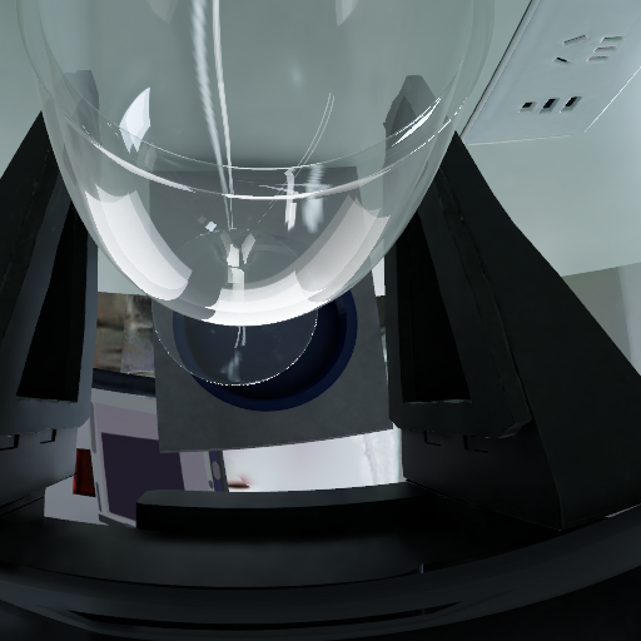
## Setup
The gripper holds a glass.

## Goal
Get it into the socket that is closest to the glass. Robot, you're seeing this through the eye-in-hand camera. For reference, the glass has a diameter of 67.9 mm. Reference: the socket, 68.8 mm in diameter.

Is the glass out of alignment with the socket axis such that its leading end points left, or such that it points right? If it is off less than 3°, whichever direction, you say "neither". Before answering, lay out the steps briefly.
Leading end at (235, 306)
50 mm back along its center line: (236, 283)
If it were straight, that would be at (251, 288)
The difference has a component of 15.1 px left
At about 2.97 px/mm, that's 15.1 / 2.97 = 5.1 mm
Its back end leans asin(5.1 / 50) = 6° that way, so its leading end points right
=> right
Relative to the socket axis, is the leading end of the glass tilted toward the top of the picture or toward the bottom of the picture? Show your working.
Leading end at (235, 306)
50 mm back along its center line: (236, 283)
If it were straight, that would be at (251, 288)
The difference has a component of 3.9 px toward the top of the picture
At about 2.83 px/mm, that's 3.9 / 2.83 = 1.4 mm
Its back end leans asin(1.4 / 50) = 2° that way, so its leading end points toward the bottom of the picture
=> down
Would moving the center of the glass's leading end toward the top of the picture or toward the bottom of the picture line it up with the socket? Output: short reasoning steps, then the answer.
Leading end at (235, 306), socket at (267, 321)
Gap along the axis ≈ 4.0 mm
Pushed straight in, it lands at (234, 307)
Its miss has a component of 13.2 px toward the top of the picture
Scale that way ≈ 2.28 px/mm
Offset = 13.2 / 2.28 = 5.8 mm
=> down
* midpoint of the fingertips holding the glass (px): (243, 97)
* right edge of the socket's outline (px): (346, 321)
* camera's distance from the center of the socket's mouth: 26.8 cm
